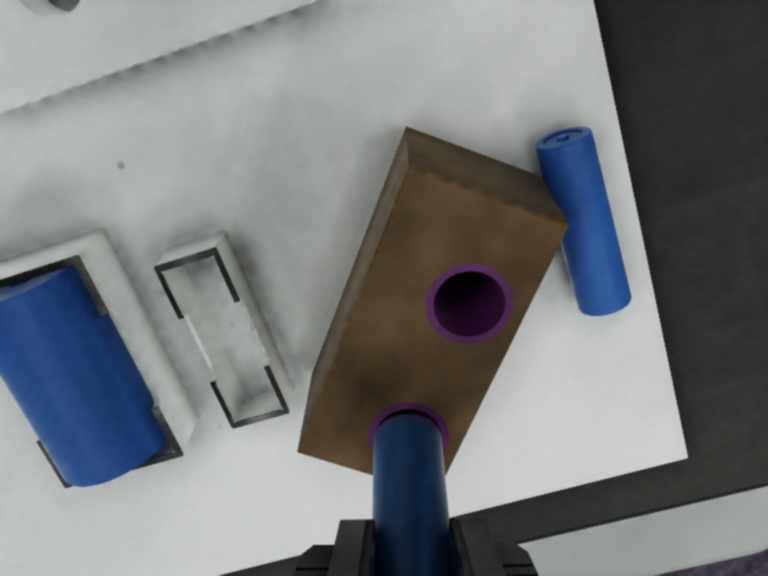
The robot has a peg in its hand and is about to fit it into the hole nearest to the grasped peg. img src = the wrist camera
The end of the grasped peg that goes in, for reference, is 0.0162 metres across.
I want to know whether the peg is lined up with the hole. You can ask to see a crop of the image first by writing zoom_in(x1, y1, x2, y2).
zoom_in(210, 186, 600, 576)
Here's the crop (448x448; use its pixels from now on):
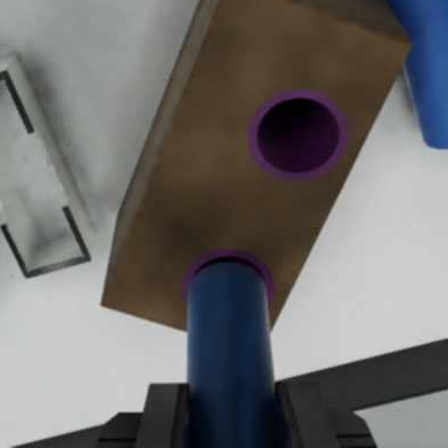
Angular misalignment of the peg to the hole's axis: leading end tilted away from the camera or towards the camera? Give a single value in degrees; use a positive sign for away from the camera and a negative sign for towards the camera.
-4
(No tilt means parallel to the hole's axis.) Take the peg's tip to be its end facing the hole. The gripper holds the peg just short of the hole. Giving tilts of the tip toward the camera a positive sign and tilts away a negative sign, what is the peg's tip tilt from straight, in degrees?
+4°
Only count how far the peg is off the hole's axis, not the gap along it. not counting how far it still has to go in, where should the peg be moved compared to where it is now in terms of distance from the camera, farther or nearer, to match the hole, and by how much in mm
farther, 7.5 mm
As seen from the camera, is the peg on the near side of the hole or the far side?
near
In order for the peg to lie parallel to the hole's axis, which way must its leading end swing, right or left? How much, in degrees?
right, 1°
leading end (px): (227, 291)
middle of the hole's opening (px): (228, 288)
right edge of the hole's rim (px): (266, 287)
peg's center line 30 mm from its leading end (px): (231, 401)
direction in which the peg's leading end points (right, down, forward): [0.00, -0.47, 0.88]
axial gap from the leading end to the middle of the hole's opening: 11.7 mm
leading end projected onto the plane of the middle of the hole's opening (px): (226, 259)
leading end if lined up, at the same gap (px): (229, 321)
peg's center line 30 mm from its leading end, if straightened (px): (229, 392)
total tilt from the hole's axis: 4°
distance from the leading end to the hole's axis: 7.5 mm
